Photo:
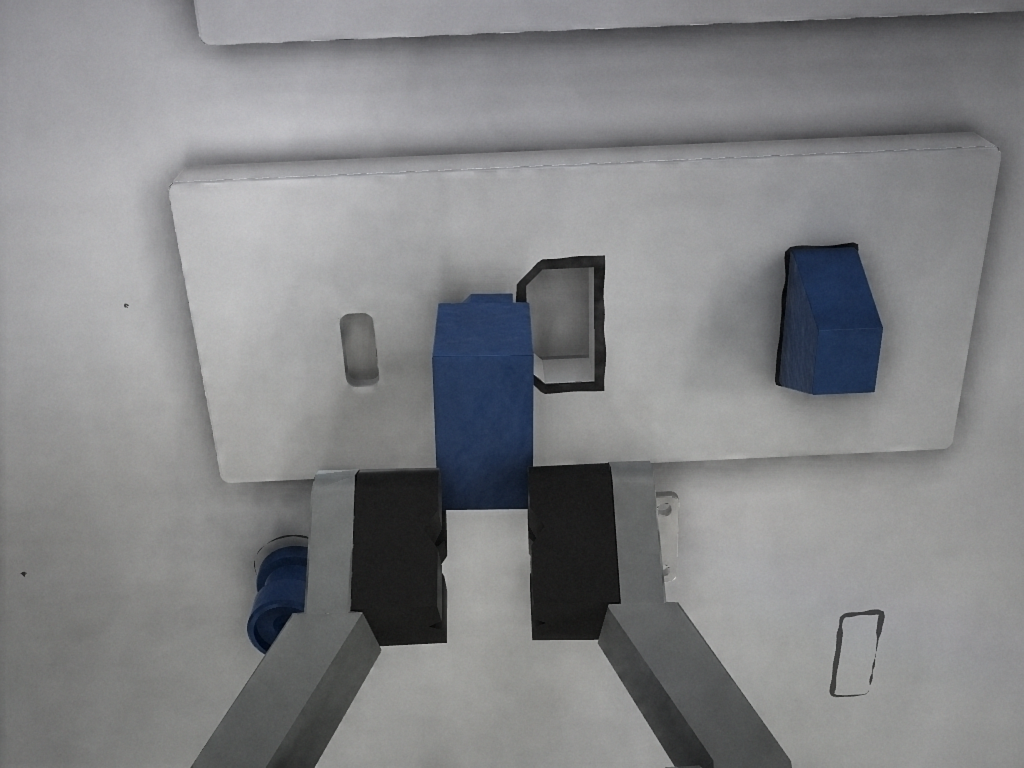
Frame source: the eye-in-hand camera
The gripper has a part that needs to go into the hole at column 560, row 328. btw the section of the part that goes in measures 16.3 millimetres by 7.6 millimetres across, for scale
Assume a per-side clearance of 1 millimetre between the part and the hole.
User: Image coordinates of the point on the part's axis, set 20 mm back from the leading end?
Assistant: [484, 416]
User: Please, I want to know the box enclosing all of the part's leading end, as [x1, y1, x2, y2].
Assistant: [456, 293, 513, 401]
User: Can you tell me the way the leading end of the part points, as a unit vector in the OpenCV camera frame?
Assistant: [-0.02, -0.44, 0.90]
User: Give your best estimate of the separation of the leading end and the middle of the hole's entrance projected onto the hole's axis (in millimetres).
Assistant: 7.5 mm
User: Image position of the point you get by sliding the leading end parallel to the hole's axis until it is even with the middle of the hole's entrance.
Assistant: [484, 326]
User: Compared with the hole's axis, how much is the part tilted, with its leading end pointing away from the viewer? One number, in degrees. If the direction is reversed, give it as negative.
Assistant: 1.1
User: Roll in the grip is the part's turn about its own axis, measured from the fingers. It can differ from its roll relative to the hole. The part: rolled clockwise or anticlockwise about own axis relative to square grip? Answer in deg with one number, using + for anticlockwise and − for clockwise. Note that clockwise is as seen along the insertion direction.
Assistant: -1.0
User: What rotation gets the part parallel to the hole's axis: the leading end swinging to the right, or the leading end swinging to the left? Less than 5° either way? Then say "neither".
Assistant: neither
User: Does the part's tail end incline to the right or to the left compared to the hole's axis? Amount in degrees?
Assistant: left, 0.9°
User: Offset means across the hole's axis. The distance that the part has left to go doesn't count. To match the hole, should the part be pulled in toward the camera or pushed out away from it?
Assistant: Pushed out
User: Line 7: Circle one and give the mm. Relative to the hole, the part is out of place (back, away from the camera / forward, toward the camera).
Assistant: Forward, toward the camera, 1.5 mm
